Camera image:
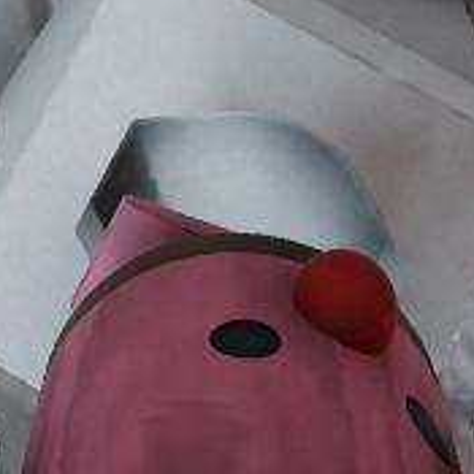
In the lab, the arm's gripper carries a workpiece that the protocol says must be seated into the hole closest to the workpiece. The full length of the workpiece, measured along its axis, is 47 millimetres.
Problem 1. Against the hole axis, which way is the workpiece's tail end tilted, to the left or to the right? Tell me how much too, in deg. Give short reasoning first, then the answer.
Leading end at [238, 310]
10 mm back along its center line: [239, 377]
If it were straight, that would be at [241, 361]
The difference has a component of 2.3 px to the left
At about 11.57 px/mm, that's 2.3 / 11.57 = 0.2 mm
Its tail end leans asin(0.2 / 10) = 1° that way, so its leading end points to the right
Answer: left, 1°
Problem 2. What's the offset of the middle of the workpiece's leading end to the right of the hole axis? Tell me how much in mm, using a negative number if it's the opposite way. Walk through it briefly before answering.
Leading end at [238, 310], hole at [240, 251]
Gap along the axis ≈ 13.2 mm
Pushed straight in, it lands at [236, 254]
Its miss has a component of 4.4 px to the left
Scale that way ≈ 9.52 px/mm
Offset = 4.4 / 9.52 = 0.5 mm
Answer: -0.5
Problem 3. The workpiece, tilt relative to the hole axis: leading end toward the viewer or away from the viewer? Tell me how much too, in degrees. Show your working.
Leading end at [238, 310]
10 mm back along its center line: [239, 377]
If it were straight, that would be at [241, 361]
The difference has a component of 16.0 px away from the viewer
At about 11.87 px/mm, that's 16.0 / 11.87 = 1.3 mm
Its tail end leans asin(1.3 / 10) = 7° that way, so its leading end points toward the viewer
Answer: toward, 7°
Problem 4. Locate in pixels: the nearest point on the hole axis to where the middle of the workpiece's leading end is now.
[243, 307]
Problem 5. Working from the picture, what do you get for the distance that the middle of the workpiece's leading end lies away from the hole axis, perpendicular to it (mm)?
0.5 mm
